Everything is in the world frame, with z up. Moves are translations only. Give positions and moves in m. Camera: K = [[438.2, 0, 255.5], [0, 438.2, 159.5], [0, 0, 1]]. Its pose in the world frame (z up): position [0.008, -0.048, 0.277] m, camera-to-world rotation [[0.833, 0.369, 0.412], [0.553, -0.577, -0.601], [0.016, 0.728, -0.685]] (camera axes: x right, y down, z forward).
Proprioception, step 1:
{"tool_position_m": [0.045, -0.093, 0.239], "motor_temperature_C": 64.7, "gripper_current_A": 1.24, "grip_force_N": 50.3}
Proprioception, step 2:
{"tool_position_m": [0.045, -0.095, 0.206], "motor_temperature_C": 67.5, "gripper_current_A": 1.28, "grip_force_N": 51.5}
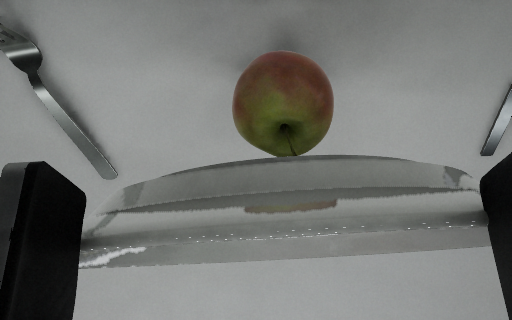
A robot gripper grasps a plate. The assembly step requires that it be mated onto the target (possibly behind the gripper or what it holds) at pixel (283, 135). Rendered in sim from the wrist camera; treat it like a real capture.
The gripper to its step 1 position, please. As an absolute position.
[0.045, -0.093, 0.239]

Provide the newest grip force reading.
51.5 N

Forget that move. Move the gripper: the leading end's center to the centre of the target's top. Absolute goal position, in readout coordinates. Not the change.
[0.061, -0.111, 0.144]

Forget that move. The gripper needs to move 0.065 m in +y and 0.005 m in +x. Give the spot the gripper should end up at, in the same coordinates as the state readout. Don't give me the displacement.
[0.050, -0.030, 0.206]
